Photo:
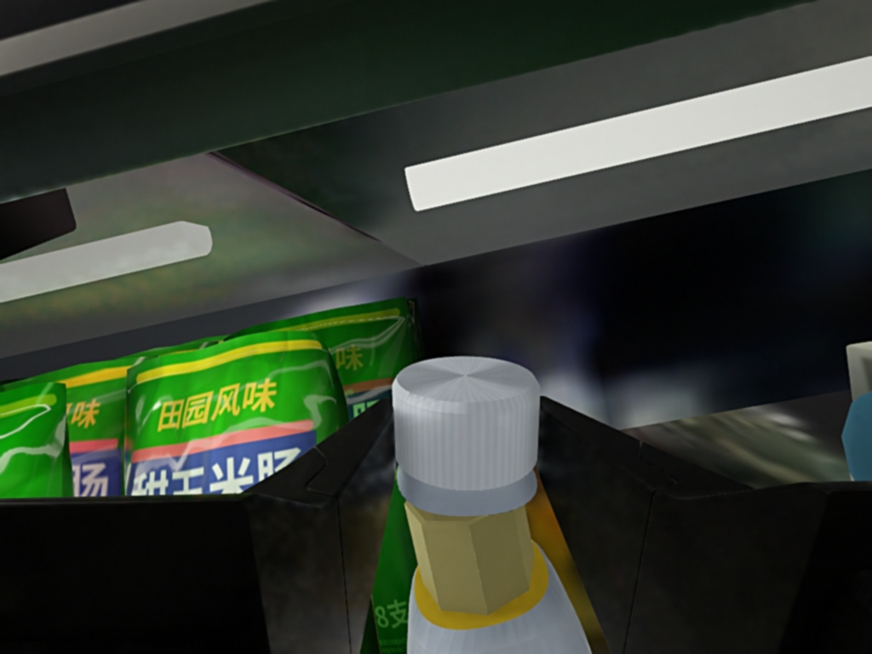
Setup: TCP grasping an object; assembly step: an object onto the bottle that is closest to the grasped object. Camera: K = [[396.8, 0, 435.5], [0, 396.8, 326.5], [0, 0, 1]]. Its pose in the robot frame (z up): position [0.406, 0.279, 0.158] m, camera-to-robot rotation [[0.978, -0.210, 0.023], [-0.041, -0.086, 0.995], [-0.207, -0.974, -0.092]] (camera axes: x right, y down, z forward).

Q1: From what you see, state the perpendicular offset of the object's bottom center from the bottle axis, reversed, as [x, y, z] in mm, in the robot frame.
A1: [-1.9, 0.6, 0.0]
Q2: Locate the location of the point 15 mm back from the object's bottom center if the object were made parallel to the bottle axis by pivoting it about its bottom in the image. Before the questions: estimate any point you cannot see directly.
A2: (453, 416)
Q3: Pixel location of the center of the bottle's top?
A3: (462, 490)
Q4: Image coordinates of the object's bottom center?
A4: (465, 470)
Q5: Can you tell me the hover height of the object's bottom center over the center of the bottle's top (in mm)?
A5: 6
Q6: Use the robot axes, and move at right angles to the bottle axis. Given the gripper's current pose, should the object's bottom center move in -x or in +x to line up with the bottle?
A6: -x
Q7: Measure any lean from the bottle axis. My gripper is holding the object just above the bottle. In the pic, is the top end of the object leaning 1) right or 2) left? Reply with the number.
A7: 1
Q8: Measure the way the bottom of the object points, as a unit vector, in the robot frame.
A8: [-0.19, 0.12, -0.97]
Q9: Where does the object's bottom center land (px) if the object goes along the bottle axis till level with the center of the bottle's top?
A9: (469, 490)
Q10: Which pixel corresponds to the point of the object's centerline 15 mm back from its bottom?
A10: (465, 417)
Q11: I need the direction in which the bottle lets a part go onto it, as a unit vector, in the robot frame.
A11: [0.00, 0.00, -1.00]
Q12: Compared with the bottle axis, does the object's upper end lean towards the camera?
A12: Yes
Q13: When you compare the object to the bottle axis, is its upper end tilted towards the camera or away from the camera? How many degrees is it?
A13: 7° towards
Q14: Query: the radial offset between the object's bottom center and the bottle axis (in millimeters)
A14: 2
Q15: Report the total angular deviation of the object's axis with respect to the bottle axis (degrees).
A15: 13
